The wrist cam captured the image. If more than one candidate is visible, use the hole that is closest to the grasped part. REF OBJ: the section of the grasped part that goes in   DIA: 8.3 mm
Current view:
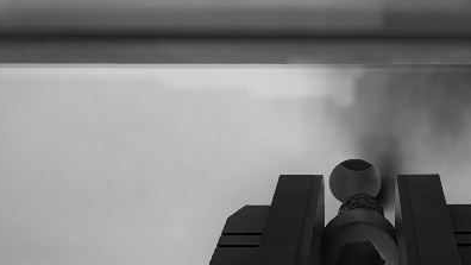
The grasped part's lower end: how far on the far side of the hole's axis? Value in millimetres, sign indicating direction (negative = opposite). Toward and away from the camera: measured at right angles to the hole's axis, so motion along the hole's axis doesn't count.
+5.5
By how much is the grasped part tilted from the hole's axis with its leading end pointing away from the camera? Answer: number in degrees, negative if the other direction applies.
+15
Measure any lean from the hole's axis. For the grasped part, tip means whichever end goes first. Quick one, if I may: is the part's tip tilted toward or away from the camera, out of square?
Away
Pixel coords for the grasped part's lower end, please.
(361, 216)
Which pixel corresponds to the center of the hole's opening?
(355, 182)
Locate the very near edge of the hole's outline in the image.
(356, 159)
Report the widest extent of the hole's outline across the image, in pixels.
50 px
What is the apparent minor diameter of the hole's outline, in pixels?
45 px
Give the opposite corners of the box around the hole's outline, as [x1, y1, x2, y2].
[329, 159, 380, 205]
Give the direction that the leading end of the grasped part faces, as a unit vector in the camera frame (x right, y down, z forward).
[-0.02, -0.04, 1.00]
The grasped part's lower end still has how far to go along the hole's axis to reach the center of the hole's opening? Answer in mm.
1.9 mm
